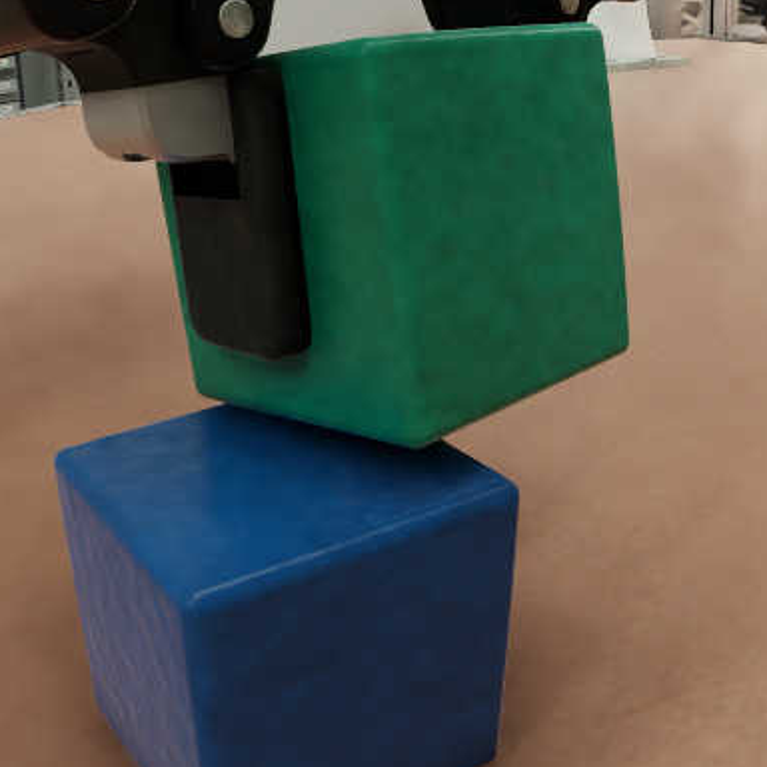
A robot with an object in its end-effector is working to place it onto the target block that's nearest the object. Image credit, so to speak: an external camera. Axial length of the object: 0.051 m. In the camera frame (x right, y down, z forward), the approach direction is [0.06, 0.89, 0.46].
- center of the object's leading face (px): (413, 375)
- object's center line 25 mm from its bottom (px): (393, 215)
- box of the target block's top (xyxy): [49, 370, 525, 602]
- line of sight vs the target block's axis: 63 degrees
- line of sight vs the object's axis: 74 degrees
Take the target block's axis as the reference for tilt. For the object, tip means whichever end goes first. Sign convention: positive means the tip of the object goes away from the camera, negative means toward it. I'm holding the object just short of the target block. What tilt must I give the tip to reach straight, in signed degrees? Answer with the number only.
6
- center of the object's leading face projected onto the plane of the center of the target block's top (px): (412, 400)
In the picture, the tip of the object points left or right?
right
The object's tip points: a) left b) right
b
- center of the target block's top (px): (274, 463)
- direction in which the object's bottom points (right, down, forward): [0.15, 0.92, 0.35]
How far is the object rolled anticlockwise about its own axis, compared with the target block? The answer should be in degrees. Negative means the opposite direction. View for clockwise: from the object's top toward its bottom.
10
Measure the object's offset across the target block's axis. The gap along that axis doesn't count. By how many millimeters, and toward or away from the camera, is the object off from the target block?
20.3 mm away from the camera.
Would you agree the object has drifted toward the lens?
No
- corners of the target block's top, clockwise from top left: (49, 447), (332, 370), (525, 481), (186, 602)
